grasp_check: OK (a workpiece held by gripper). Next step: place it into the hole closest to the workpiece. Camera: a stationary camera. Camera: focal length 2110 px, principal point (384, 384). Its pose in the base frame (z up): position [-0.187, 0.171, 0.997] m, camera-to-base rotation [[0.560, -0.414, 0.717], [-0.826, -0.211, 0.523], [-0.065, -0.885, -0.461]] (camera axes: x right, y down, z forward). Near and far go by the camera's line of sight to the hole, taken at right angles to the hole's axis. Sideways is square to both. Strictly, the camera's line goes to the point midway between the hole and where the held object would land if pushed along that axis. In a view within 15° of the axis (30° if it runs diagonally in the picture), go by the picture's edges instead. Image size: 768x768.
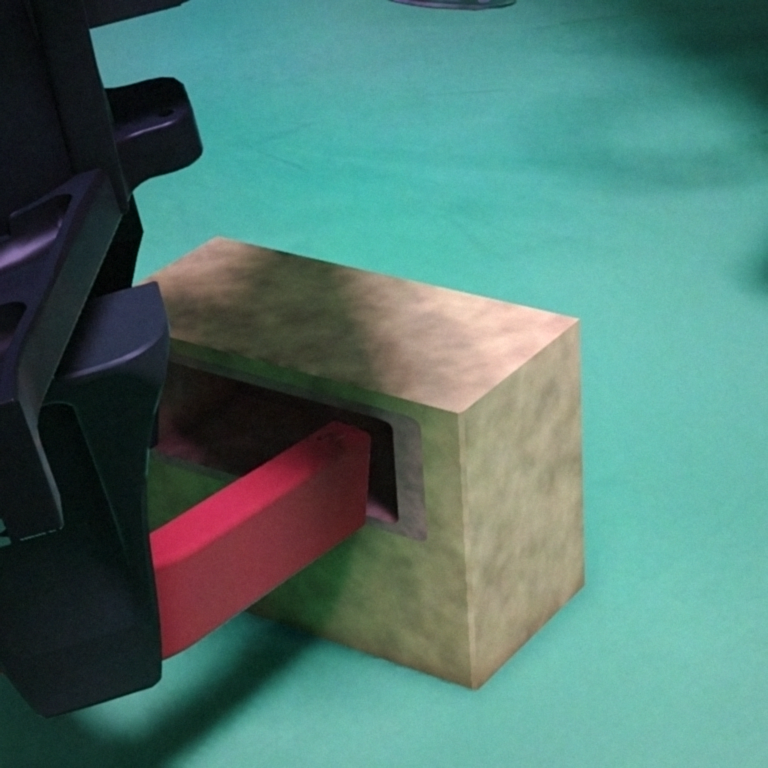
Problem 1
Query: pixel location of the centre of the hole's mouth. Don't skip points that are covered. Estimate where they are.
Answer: (267, 437)
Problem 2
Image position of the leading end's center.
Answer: (243, 432)
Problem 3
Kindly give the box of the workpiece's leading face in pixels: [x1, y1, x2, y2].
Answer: [126, 341, 372, 527]
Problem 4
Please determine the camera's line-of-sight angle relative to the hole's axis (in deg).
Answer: 48
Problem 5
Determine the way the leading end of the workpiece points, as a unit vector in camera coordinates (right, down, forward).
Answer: [0.56, -0.34, 0.76]
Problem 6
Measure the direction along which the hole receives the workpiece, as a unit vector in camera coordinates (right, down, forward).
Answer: [0.56, -0.41, 0.72]
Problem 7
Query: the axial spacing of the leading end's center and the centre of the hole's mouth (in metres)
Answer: 0.0035
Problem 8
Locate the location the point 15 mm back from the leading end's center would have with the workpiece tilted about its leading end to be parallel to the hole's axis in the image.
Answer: (195, 467)
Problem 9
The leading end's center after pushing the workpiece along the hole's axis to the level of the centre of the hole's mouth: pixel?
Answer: (254, 424)
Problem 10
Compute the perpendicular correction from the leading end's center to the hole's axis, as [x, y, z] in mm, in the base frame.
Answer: [0.0, -2.8, -2.1]
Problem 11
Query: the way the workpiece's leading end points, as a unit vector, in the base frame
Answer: [1.00, 0.01, -0.08]
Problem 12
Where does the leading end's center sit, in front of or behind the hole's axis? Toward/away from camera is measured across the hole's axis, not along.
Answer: Behind
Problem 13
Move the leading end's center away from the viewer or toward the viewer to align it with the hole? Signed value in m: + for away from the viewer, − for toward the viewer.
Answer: -0.0008
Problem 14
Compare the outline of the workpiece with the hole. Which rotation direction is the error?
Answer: Clockwise
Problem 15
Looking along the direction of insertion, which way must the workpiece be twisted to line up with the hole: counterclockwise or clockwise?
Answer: counterclockwise
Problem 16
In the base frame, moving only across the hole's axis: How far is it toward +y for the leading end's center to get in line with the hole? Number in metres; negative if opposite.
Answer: -0.0028
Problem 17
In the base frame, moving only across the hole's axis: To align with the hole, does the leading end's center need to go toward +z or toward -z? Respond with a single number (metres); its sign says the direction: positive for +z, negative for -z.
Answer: -0.0021
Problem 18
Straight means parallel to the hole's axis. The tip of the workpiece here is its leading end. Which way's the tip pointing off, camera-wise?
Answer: Away from the camera.
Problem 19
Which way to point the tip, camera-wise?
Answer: Toward the camera.
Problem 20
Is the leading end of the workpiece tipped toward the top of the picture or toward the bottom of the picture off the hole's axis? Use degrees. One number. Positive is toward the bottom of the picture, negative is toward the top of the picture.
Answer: +3
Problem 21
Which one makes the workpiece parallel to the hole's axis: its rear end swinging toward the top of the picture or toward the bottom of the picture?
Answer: Down
